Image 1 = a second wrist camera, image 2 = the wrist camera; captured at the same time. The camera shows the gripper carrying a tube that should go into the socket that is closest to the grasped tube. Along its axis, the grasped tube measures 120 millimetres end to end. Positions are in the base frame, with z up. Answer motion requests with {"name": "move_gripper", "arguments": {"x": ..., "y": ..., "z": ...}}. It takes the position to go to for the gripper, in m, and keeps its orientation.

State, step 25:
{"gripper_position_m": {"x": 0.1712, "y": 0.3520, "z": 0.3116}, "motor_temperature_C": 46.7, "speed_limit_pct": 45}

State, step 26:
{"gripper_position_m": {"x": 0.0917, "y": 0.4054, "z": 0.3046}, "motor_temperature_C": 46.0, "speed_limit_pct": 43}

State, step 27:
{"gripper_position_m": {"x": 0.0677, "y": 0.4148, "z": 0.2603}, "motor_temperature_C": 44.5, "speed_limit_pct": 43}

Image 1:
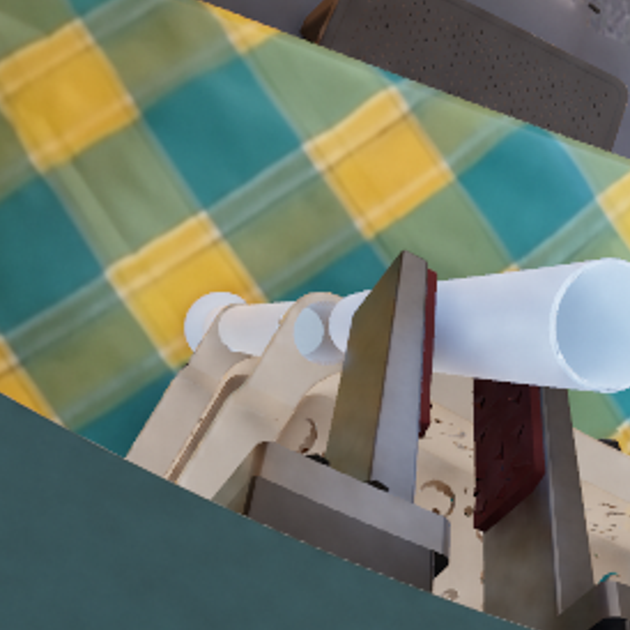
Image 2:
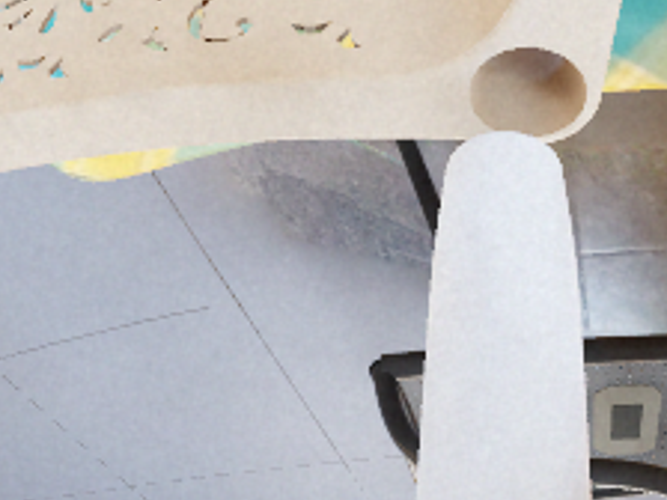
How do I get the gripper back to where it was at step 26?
{"name": "move_gripper", "arguments": {"x": 0.0917, "y": 0.4054, "z": 0.3046}}

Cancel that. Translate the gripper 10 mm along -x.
{"name": "move_gripper", "arguments": {"x": 0.0577, "y": 0.4148, "z": 0.2603}}

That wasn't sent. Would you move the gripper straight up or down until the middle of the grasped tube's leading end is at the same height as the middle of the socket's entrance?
{"name": "move_gripper", "arguments": {"x": 0.0677, "y": 0.4148, "z": 0.2467}}
